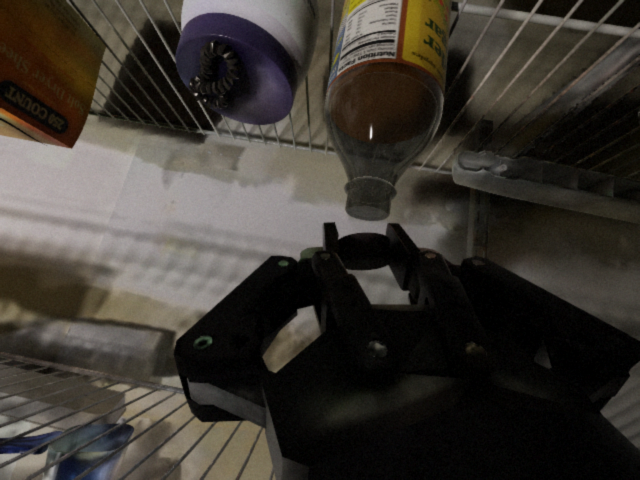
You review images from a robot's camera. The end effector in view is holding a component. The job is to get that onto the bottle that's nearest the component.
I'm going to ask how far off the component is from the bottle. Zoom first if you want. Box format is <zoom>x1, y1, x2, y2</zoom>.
<zoom>330, 180, 430, 280</zoom>
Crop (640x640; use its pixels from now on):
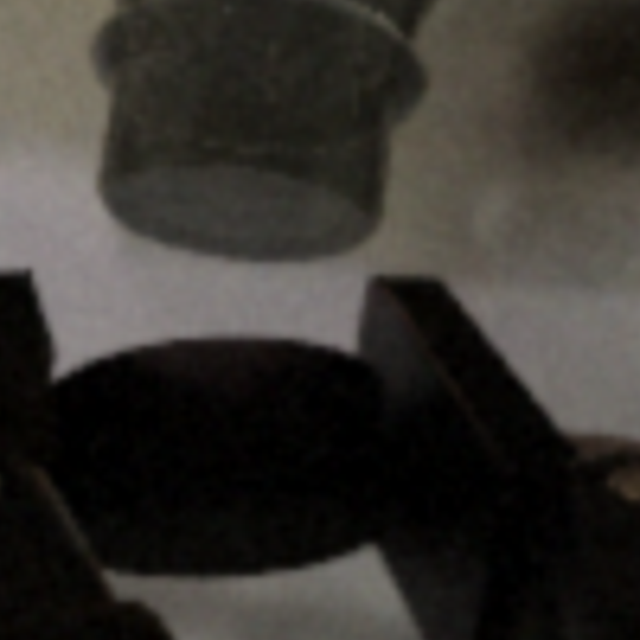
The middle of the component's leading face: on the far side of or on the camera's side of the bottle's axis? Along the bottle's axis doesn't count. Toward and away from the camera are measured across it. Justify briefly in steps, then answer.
Leading end at (209, 399), bottle at (233, 218)
Gap along the axis ≈ 14.4 mm
Pushed straight on, it lands at (233, 247)
Its miss has a component of 28.9 px away from the camera
Scale that way ≈ 3.91 px/mm
Offset = 28.9 / 3.91 = 7.4 mm
So: far side
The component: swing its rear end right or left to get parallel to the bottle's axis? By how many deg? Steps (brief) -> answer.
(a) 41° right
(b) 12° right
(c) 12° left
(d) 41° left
Leading end at (209, 399)
10 mm back along its center line: (217, 507)
If it were straight, that would be at (192, 509)
The difference has a component of 24.0 px right
At about 11.64 px/mm, that's 24.0 / 11.64 = 2.1 mm
Its rear end leans asin(2.1 / 10) = 12° that way, so its leading end points left
So: c
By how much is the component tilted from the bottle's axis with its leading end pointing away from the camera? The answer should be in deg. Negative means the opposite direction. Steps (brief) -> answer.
If it were straight, the component would be seen about 75° from end-on
It's seen about 70° from end-on
Its rear end leans 75 - 70 = 5° towards the camera, so its leading end points away from the camera
So: 5
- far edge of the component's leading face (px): (204, 454)
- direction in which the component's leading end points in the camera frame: [-0.01, -0.93, 0.36]
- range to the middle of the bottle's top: 16.2 cm
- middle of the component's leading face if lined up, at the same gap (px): (208, 376)
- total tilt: 13°
